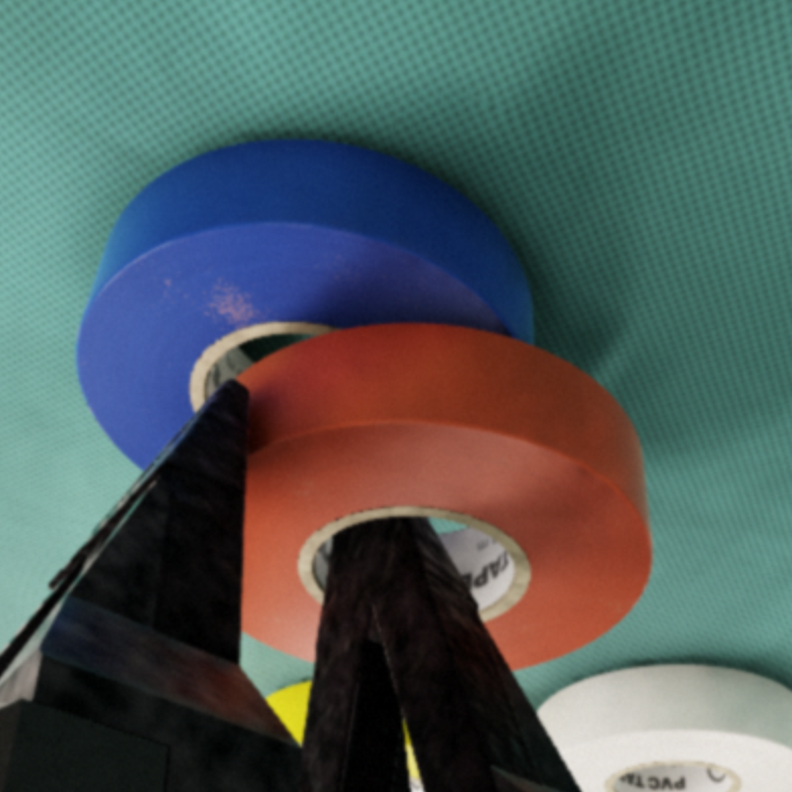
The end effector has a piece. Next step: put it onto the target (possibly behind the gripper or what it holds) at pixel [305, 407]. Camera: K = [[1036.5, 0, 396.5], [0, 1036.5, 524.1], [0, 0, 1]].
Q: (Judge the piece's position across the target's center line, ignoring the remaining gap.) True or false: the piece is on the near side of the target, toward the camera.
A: False

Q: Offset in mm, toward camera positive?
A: -13.5 mm

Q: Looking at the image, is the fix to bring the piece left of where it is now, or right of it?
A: The fix is to bring it left.
